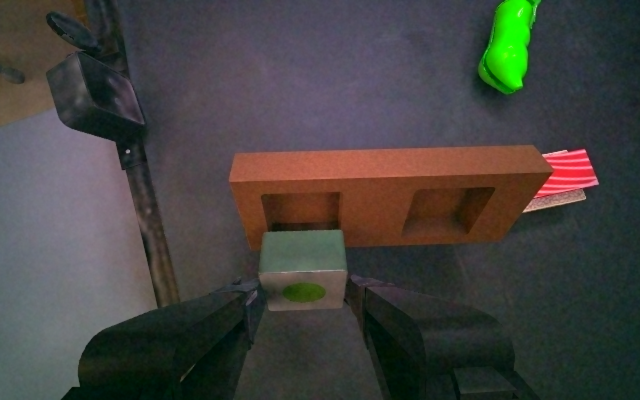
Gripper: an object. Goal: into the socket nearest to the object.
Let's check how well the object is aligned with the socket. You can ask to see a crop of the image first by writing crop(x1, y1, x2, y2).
crop(210, 180, 370, 340)
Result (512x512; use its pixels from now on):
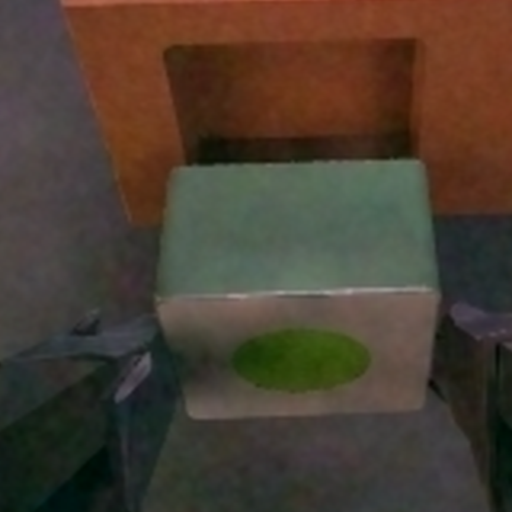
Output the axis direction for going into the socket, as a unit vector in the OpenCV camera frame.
[-0.04, -0.74, 0.68]
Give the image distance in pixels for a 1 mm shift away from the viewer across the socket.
4.0
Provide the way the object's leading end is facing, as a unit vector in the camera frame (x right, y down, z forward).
[-0.04, -0.73, 0.68]
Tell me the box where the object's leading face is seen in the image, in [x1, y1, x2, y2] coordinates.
[166, 156, 426, 297]
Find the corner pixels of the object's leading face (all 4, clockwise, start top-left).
[166, 164], [426, 156], [413, 289], [197, 297]
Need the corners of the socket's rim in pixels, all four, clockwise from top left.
[160, 45], [428, 37], [415, 191], [194, 199]
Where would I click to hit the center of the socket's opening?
[300, 125]
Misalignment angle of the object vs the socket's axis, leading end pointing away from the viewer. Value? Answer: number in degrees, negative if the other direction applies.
1
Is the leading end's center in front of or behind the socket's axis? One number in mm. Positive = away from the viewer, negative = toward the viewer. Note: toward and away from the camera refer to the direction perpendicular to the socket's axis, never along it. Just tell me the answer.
10.7
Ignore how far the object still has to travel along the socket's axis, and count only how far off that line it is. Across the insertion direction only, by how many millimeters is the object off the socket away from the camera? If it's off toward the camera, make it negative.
+10.7 mm
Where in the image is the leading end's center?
[302, 232]
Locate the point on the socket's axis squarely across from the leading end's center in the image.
[300, 193]
